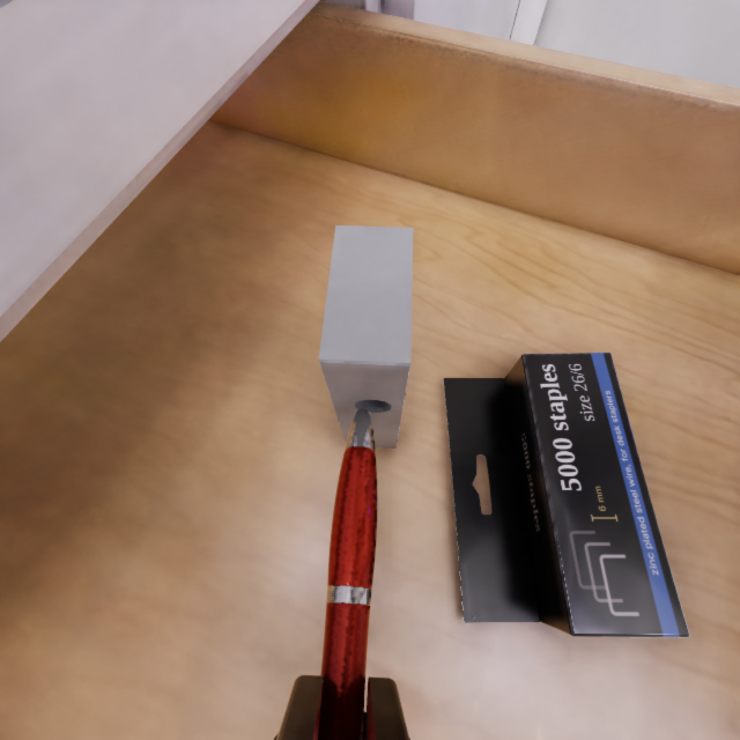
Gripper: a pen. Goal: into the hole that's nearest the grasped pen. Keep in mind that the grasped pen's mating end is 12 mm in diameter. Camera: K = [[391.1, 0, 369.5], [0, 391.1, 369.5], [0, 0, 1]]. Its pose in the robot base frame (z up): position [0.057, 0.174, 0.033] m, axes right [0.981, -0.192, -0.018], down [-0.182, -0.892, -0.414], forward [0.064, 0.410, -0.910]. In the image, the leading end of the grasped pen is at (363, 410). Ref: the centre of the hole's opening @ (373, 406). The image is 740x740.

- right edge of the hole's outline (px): (392, 407)
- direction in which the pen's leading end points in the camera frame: [0.06, -0.83, 0.55]
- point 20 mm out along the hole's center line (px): (369, 464)
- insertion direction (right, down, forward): [0.06, -0.91, 0.41]
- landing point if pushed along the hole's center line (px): (363, 402)
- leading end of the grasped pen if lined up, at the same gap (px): (372, 413)

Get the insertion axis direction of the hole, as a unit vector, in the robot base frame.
[0.25, 0.97, 0.00]

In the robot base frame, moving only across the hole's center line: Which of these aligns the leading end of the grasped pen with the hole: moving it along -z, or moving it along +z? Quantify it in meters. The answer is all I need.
-z, 0.0035 m

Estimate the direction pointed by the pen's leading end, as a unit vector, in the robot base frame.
[0.24, 0.96, -0.16]

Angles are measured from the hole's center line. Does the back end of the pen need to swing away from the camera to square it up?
Yes

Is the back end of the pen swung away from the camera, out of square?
No

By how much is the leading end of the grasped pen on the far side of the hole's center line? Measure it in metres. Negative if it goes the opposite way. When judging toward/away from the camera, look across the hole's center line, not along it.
-0.0034

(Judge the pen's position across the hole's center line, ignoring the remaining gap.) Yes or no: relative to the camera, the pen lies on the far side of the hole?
No

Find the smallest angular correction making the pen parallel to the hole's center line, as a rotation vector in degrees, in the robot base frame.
[9, -2, 0]

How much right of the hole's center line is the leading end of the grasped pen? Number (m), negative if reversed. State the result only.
-0.0033
